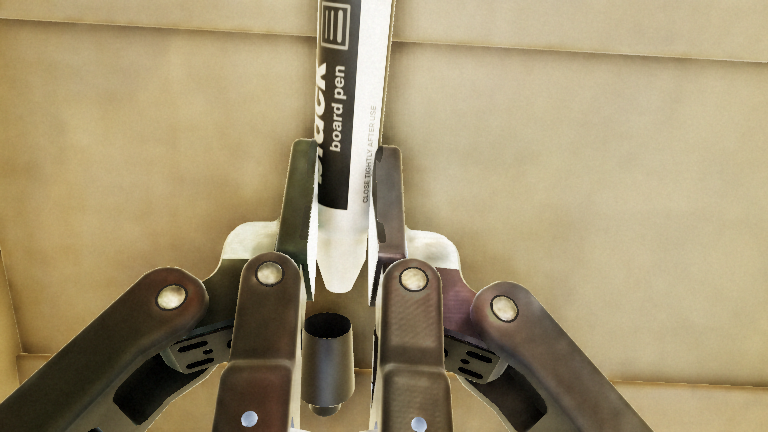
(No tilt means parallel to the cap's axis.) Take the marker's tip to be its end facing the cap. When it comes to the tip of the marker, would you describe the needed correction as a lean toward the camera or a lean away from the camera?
Toward
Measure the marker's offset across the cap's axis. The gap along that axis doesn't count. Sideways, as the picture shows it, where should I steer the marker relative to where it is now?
Further left
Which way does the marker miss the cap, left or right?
right
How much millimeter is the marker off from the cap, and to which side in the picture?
3 mm to the right
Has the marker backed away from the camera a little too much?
Yes
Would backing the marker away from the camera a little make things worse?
Yes
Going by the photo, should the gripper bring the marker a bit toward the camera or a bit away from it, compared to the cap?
A bit toward the camera, 2 mm.
